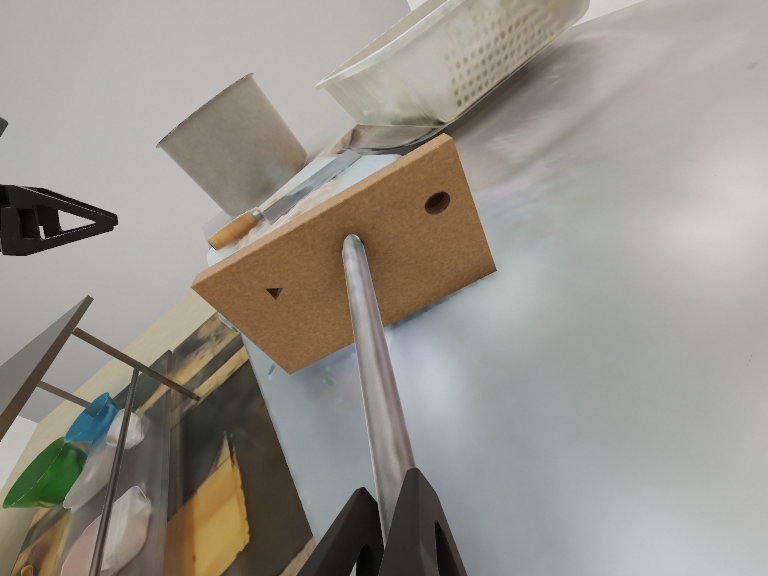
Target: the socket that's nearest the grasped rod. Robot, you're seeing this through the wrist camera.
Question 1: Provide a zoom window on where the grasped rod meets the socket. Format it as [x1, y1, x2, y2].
[290, 190, 390, 290]
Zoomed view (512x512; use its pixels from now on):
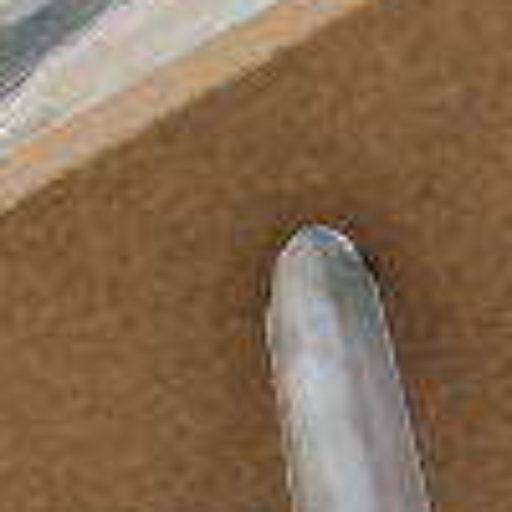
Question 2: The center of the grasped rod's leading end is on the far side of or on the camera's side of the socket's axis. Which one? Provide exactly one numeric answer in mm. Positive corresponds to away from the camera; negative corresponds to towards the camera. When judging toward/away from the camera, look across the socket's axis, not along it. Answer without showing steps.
-10.4
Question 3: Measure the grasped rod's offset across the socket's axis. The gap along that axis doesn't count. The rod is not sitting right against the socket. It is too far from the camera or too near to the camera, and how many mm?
Too near to the camera, by 10.4 mm.
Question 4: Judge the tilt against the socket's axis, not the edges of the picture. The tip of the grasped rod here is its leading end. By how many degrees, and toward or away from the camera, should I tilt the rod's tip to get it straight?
10 degrees, away from the camera.
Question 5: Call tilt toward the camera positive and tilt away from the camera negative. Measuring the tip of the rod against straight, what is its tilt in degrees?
+10°
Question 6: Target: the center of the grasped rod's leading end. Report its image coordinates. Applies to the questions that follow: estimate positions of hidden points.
(310, 241)
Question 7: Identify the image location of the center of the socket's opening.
(324, 305)
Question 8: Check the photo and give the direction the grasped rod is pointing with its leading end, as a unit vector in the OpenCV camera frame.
[-0.19, -0.69, 0.69]
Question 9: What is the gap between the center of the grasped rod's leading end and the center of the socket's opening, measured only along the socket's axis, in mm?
2.1 mm
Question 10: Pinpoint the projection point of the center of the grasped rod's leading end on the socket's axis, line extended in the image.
(326, 312)
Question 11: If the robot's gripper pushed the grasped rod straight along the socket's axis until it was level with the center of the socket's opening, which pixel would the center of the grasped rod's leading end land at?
(308, 234)
